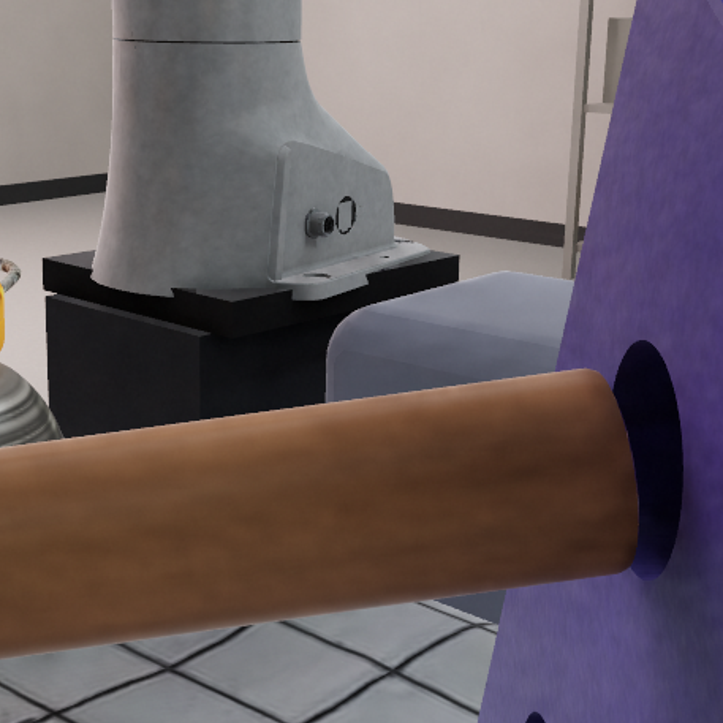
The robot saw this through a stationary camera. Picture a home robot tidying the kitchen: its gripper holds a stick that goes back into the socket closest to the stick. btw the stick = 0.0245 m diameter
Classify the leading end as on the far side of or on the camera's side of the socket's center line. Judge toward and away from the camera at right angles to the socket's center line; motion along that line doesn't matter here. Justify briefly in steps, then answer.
Leading end at [610, 468], socket at [641, 459]
Gap along the axis ≈ 4.3 mm
Pushed straight in, it lands at [646, 468]
Its miss has a component of 4.6 px towards the camera
Scale that way ≈ 2.64 px/mm
Offset = 4.6 / 2.64 = 1.7 mm
=> camera's side
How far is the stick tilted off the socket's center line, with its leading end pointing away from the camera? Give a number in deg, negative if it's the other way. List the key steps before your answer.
If it were straight, the stick would be seen about 74° from end-on
It's seen about 76° from end-on
Its tail end leans 76 - 74 = 2° away from the camera, so its leading end points towards the camera
=> -2
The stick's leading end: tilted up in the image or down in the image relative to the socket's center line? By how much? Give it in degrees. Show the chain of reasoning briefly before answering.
Leading end at [610, 468]
50 mm back along its center line: [192, 526]
If it were straight, that would be at [188, 471]
The difference has a component of 55.6 px down in the image
At about 8.57 px/mm, that's 55.6 / 8.57 = 6.5 mm
Its tail end leans asin(6.5 / 50) = 7° that way, so its leading end points up in the image
=> up, 7 deg
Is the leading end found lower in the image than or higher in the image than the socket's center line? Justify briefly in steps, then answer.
Leading end at [610, 468], socket at [641, 459]
Gap along the axis ≈ 4.3 mm
Pushed straight in, it lands at [646, 468]
Its miss has a component of 8.9 px down in the image
Scale that way ≈ 8.4 px/mm
Offset = 8.9 / 8.4 = 1.1 mm
=> lower
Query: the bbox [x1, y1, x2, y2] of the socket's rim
[607, 340, 682, 581]
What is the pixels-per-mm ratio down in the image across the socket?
8.4
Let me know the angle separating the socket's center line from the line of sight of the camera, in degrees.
72 deg
